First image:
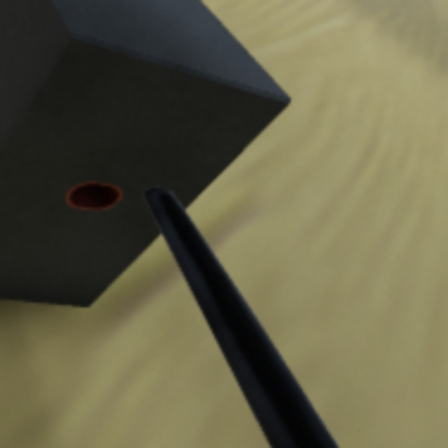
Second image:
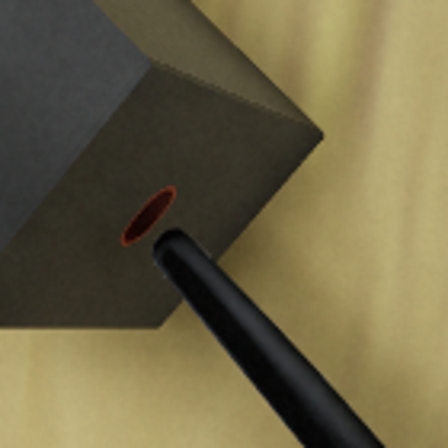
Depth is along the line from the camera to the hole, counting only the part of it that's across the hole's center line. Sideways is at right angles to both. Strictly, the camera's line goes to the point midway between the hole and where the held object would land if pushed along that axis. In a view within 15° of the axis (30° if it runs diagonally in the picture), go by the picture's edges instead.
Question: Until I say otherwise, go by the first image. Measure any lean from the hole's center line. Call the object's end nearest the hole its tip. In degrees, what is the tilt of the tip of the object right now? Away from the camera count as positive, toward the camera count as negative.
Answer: +3°
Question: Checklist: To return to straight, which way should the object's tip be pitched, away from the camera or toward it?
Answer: The tip should be pitched 3° toward the camera.
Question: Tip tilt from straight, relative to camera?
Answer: 3° away from the camera.
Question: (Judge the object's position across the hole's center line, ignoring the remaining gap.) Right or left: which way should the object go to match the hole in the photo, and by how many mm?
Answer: Left, 7.1 mm
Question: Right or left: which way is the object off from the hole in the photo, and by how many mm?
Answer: Right, 7.1 mm
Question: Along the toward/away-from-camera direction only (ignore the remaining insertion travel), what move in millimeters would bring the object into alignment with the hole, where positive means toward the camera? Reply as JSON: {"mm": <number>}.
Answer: {"mm": -3.4}
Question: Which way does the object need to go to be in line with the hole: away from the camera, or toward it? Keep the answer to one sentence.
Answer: It needs to go away from the camera.
